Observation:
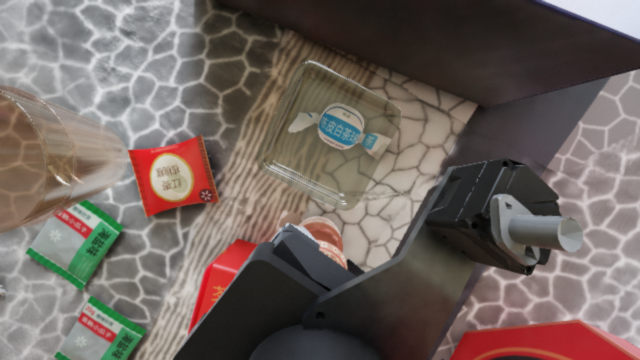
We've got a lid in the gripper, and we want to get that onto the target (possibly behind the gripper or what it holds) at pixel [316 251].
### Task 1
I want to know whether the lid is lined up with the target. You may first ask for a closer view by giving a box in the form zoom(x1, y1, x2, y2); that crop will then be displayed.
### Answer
zoom(280, 210, 390, 320)
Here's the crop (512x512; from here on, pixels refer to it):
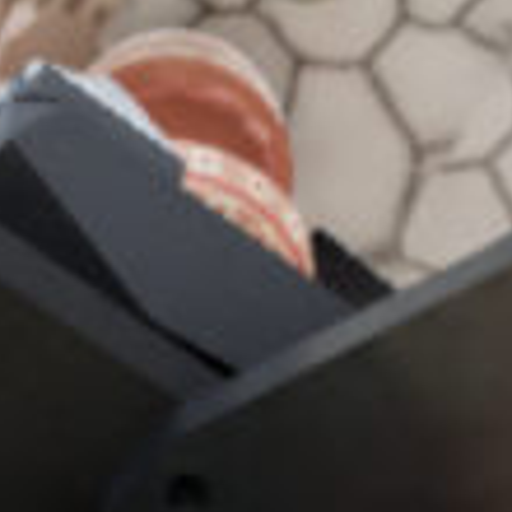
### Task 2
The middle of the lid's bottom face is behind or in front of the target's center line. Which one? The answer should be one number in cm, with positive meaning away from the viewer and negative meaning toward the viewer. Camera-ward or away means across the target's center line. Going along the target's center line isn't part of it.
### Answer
+0.2
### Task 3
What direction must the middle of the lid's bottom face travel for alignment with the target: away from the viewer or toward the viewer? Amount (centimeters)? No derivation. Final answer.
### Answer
toward, 0.2 cm
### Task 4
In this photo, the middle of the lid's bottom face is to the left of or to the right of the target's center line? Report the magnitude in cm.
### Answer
0.0 cm
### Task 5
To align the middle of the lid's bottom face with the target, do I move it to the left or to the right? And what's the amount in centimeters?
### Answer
0.0 cm
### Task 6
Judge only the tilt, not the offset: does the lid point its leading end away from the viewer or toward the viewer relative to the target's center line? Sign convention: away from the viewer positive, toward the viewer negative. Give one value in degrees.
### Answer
-15
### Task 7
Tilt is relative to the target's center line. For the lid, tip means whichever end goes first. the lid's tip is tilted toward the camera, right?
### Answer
yes
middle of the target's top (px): [170, 191]
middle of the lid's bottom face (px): [170, 258]
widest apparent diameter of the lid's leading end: 284 px
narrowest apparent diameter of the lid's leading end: 226 px
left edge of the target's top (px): [61, 186]
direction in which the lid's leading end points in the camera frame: [0.11, -0.36, 0.93]
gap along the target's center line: 2.3 cm
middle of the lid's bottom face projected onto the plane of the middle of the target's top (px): [173, 199]
